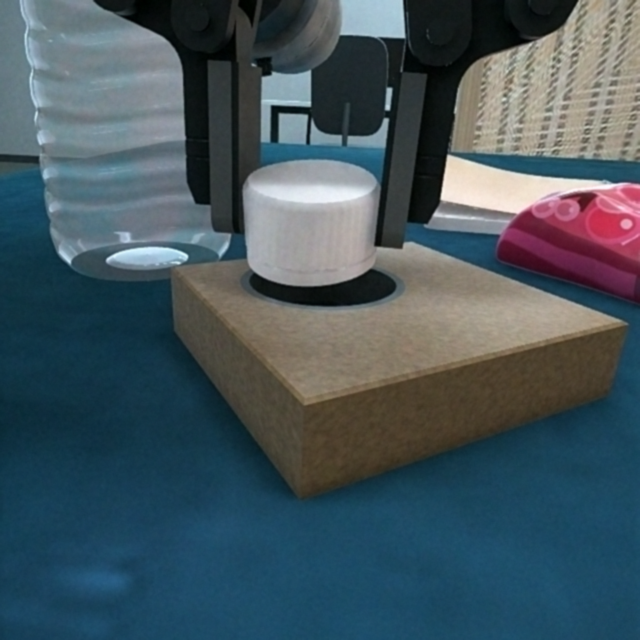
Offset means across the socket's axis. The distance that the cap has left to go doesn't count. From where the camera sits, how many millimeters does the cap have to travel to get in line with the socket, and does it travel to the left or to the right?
3.2 mm, to the right
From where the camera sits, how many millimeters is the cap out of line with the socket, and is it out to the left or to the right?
3.2 mm, to the left
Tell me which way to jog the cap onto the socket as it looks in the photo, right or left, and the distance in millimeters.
Right, 3.2 millimeters
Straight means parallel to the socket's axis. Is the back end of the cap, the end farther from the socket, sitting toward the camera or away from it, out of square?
Toward the camera
